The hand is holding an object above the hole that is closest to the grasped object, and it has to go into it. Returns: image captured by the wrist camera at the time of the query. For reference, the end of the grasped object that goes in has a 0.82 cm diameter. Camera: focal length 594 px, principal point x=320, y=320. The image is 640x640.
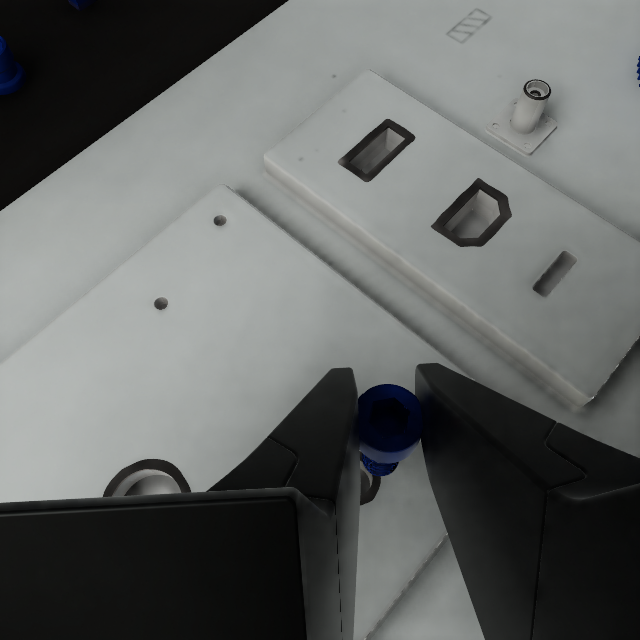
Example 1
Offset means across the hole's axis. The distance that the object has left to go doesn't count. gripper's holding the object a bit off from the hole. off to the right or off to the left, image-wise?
to the right
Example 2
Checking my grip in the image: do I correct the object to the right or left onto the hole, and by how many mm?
Left, 5.1 mm
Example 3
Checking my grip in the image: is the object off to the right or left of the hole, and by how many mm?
Right, 5.1 mm
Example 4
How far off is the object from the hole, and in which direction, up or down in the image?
1.9 mm up
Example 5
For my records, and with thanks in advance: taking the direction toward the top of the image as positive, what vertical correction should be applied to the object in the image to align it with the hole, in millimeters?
-1.9 mm
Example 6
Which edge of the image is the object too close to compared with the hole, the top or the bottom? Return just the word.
top
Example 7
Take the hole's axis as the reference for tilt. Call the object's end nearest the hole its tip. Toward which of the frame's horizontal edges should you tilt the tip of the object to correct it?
Toward the top edge
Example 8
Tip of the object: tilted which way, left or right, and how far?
2° to the right
